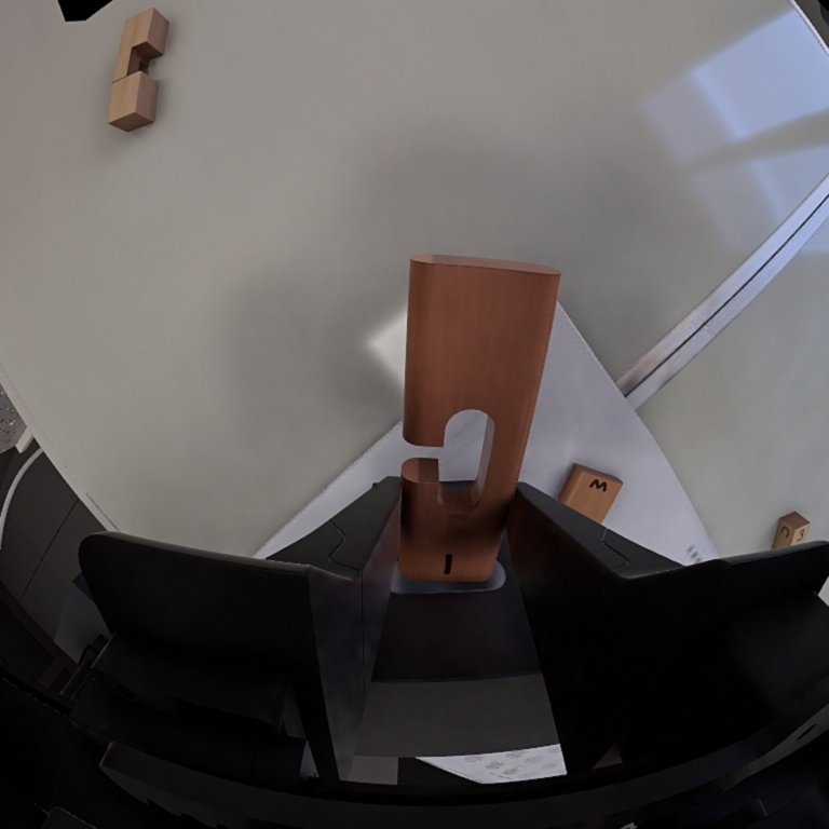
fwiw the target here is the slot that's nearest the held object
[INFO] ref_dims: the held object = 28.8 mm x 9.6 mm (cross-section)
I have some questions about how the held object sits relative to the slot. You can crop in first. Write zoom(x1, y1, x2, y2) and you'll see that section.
zoom(190, 200, 680, 690)
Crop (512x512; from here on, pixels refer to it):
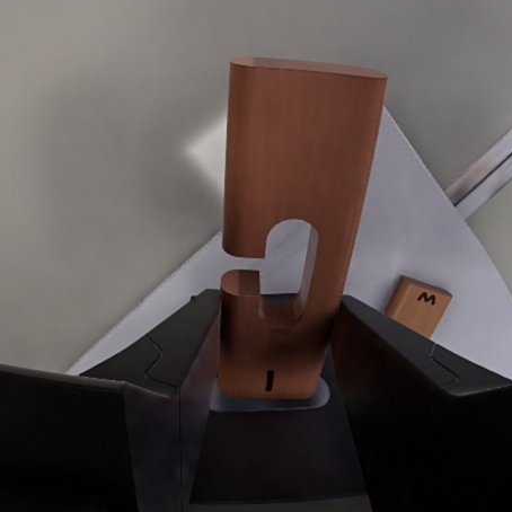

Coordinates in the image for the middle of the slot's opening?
[266, 392]

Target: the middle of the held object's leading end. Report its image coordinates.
[266, 385]

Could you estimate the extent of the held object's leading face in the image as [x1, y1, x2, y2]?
[217, 371, 315, 399]

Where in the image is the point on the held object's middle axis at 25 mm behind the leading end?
[276, 326]

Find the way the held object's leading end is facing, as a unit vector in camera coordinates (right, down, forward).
[-0.05, 0.85, 0.53]

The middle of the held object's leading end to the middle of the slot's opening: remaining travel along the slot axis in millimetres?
3.9 mm

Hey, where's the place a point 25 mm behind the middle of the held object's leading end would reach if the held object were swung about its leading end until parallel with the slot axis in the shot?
[266, 311]

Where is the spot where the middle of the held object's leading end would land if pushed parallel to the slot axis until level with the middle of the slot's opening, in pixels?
[266, 395]

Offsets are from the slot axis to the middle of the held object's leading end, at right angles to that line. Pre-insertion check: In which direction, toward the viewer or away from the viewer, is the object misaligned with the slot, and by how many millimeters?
Toward the viewer, 1.6 mm

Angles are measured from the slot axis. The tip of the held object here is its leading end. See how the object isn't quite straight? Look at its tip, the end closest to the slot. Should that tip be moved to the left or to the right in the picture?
Right

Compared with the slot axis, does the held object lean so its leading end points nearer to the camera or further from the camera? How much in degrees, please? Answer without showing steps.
15 degrees further

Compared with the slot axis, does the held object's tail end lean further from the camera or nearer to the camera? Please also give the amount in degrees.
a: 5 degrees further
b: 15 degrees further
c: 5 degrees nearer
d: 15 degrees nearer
d
